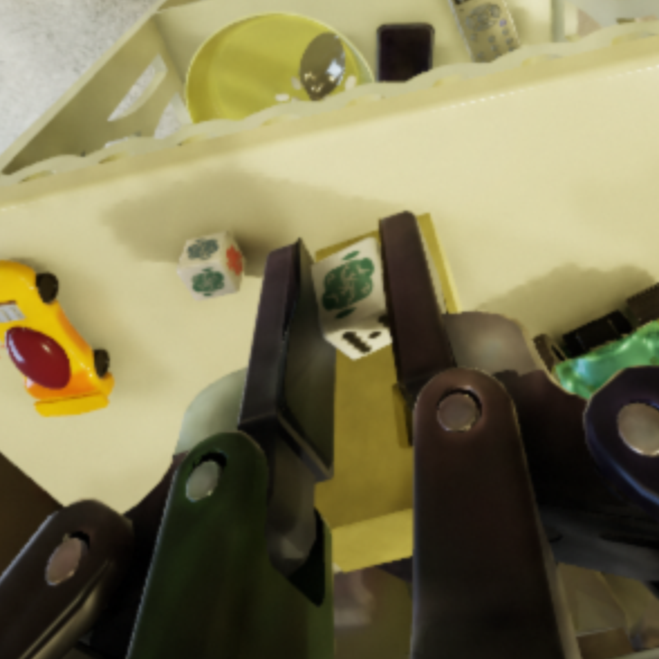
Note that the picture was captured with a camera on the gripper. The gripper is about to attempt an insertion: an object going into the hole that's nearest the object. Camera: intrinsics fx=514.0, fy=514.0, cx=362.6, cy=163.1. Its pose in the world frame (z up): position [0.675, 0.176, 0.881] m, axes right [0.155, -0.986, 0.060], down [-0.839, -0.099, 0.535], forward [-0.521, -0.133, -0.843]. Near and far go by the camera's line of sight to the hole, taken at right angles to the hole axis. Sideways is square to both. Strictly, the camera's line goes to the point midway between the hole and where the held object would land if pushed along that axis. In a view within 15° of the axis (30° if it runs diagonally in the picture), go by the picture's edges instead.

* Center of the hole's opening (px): (427,406)
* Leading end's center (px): (375,311)
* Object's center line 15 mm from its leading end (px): (351,285)
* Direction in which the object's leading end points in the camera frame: [0.33, 0.56, 0.76]
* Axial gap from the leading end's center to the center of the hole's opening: 32 mm
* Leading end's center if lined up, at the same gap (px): (381,324)
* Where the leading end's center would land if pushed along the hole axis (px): (420,392)
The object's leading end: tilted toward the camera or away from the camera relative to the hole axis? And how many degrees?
Away, 18°
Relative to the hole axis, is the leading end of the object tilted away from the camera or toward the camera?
Away
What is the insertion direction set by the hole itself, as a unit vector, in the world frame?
[-0.86, -0.50, 0.00]
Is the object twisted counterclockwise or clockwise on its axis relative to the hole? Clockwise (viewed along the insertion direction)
Counterclockwise
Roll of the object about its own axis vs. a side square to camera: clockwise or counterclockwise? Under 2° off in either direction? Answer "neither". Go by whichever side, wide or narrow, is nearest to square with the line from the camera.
Clockwise
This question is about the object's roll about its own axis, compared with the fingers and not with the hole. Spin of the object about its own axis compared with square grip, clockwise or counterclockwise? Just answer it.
Counterclockwise
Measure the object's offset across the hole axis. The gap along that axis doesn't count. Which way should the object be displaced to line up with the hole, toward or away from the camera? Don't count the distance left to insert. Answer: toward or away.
toward
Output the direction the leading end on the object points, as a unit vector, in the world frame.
[-0.81, -0.49, -0.32]
